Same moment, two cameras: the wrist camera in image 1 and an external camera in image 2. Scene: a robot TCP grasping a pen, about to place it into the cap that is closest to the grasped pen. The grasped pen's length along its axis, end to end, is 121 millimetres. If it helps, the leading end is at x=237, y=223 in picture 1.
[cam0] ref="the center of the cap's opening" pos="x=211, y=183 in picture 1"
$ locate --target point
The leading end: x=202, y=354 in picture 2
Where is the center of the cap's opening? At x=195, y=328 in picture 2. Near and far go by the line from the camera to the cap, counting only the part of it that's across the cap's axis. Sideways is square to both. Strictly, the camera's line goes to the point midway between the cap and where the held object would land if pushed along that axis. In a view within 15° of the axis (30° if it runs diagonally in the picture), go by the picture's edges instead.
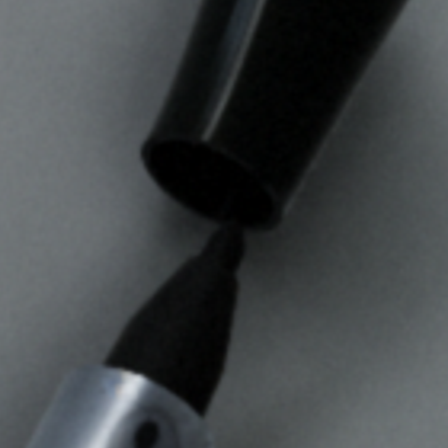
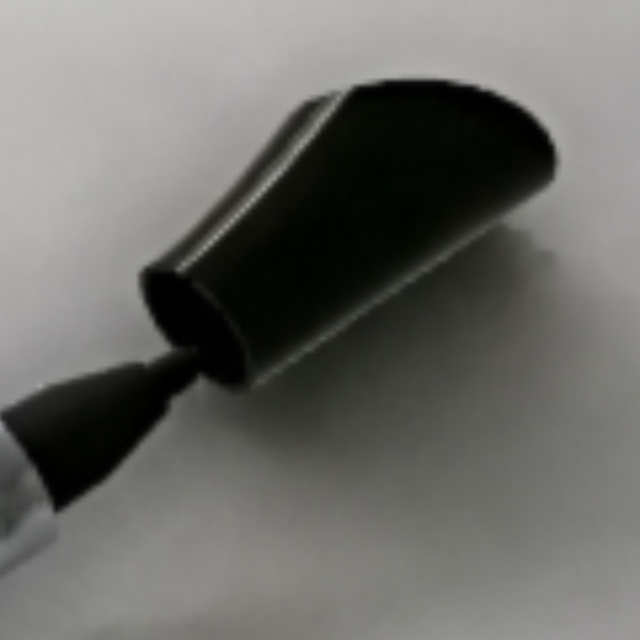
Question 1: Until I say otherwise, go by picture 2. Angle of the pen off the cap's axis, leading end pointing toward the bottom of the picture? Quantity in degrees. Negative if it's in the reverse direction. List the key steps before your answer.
Leading end at x=202, y=354
20 mm back along its center line: x=37, y=455
If it were straight, that would be at x=43, y=474
The difference has a component of 18.4 px toward the top of the picture
At about 10.98 px/mm, that's 18.4 / 10.98 = 1.7 mm
Its rear end leans asin(1.7 / 20) = 5° that way, so its leading end points toward the bottom of the picture
So: +5
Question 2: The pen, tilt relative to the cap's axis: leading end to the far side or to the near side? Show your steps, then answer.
If it were straight, the pen would be seen about 67° from end-on
It's seen about 61° from end-on
Its rear end leans 67 - 61 = 6° to the near side, so its leading end points to the far side
So: far side
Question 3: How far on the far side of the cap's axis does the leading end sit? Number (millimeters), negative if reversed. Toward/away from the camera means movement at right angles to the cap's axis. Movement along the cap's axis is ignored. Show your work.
Picture 2: leading end at x=202, y=354, cap at x=195, y=328
Picture 1: leading end at x=237, y=223, cap at x=211, y=183
Let g be the gap along the axis, d the offset away from picture 2's camera, and s the offset downward in picture 2
s ≈ 2.4 mm
In picture 2 it looks 1.1 mm out along the axis: 0.91 g + 0.4 d = 1.1
In picture 1 it looks 4.1 mm across the axis (right is positive): -0.76 d + 0.65 s = 4.1
Solving: g = 2.7 mm, d = -3.3 mm
So: -3.3
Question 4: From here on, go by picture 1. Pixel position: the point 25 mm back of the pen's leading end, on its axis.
x=133, y=428
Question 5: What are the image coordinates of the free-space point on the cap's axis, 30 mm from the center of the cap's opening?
x=73, y=437
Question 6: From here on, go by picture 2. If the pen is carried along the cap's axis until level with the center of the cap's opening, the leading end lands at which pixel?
x=223, y=339
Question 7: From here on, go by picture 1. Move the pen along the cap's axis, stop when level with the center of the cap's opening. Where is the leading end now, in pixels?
x=248, y=202
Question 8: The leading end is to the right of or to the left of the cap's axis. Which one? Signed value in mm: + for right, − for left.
+4.1
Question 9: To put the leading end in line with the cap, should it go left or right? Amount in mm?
left, 4.1 mm
